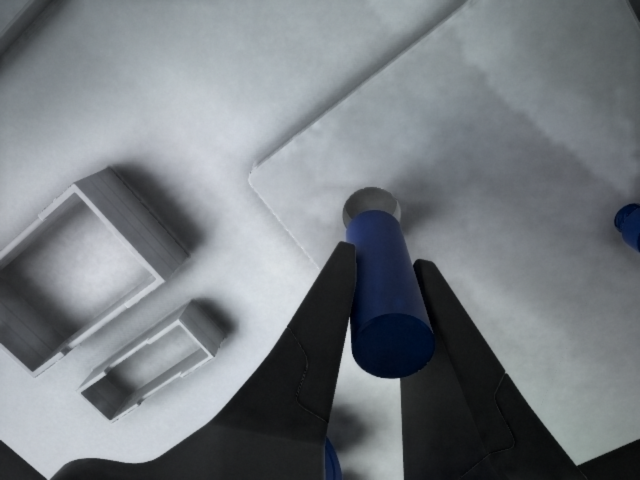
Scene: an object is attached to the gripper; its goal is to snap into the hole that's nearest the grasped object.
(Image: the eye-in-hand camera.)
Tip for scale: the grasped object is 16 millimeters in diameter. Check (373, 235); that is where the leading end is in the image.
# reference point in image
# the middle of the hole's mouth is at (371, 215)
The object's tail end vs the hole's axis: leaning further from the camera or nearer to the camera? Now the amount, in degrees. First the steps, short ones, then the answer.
Leading end at (373, 235)
30 mm back along its center line: (383, 293)
If it were straight, that would be at (377, 282)
The difference has a component of 12.5 px further from the camera
At about 3.95 px/mm, that's 12.5 / 3.95 = 3.2 mm
Its tail end leans asin(3.2 / 30) = 6° that way, so its leading end points nearer to the camera
Answer: 6 degrees further
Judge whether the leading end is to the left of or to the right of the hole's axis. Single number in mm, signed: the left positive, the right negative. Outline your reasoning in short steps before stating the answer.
Leading end at (373, 235), hole at (371, 215)
Gap along the axis ≈ 6.1 mm
Pushed straight in, it lands at (373, 227)
Its miss has a component of 0.6 px to the right
Scale that way ≈ 3.4 px/mm
Offset = 0.6 / 3.4 = 0.2 mm
Answer: -0.2
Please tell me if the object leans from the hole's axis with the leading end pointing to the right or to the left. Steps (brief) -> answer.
Leading end at (373, 235)
30 mm back along its center line: (383, 293)
If it were straight, that would be at (377, 282)
The difference has a component of 5.9 px to the right
At about 4.45 px/mm, that's 5.9 / 4.45 = 1.3 mm
Its tail end leans asin(1.3 / 30) = 2° that way, so its leading end points to the left
Answer: left
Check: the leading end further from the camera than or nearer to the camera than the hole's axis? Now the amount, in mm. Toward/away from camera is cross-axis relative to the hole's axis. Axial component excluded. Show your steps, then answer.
Leading end at (373, 235), hole at (371, 215)
Gap along the axis ≈ 6.1 mm
Pushed straight in, it lands at (373, 227)
Its miss has a component of 12.7 px further from the camera
Scale that way ≈ 3.2 px/mm
Offset = 12.7 / 3.2 = 4.0 mm
Answer: 4.0 mm further
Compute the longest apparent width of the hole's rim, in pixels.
57
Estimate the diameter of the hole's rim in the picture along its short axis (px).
54
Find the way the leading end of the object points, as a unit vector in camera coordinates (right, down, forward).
[0.03, -0.45, 0.89]
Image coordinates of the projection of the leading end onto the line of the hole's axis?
(372, 222)
